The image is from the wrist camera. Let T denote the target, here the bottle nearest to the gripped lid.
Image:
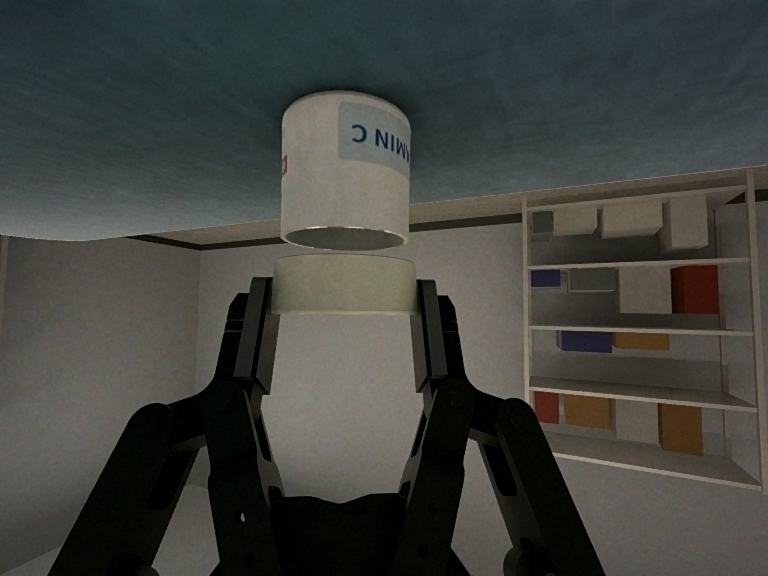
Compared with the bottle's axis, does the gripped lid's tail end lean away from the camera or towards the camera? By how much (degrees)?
0 degrees
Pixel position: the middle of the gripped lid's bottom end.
(346, 264)
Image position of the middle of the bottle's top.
(345, 240)
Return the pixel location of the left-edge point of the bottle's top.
(280, 238)
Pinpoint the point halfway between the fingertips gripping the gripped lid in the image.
(345, 297)
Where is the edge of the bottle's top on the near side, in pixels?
(345, 226)
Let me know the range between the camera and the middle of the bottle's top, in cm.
14.0 cm
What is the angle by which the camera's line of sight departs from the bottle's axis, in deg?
79 degrees
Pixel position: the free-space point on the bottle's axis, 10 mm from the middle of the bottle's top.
(345, 266)
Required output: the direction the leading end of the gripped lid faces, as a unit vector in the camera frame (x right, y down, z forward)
[0.01, -1.00, 0.06]
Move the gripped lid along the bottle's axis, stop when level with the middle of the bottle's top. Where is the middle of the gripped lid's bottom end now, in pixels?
(346, 240)
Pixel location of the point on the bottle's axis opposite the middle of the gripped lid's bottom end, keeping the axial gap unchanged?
(345, 264)
